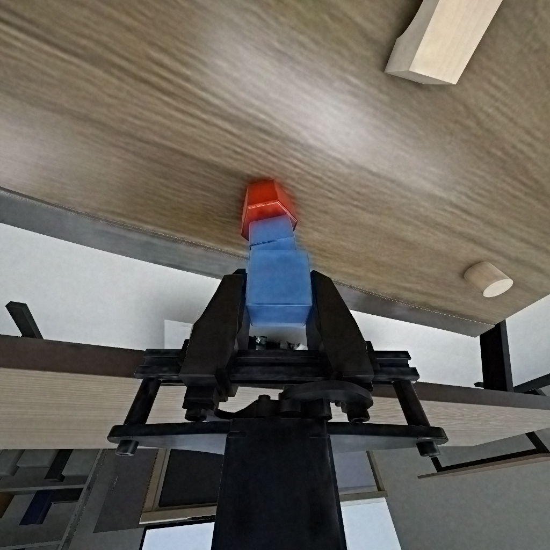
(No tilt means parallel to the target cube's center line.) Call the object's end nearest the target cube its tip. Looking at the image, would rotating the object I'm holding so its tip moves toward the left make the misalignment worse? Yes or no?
No

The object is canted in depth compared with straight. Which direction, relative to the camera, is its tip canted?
Toward the camera

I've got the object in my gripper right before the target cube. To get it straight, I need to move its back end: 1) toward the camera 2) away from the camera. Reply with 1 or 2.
1

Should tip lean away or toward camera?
away

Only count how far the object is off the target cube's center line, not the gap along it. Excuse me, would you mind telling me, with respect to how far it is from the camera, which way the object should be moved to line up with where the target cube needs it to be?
Farther from the camera

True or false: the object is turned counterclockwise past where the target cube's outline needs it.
False

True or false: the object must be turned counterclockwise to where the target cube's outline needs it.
True

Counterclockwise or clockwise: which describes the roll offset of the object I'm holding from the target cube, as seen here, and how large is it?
Clockwise, 10°.
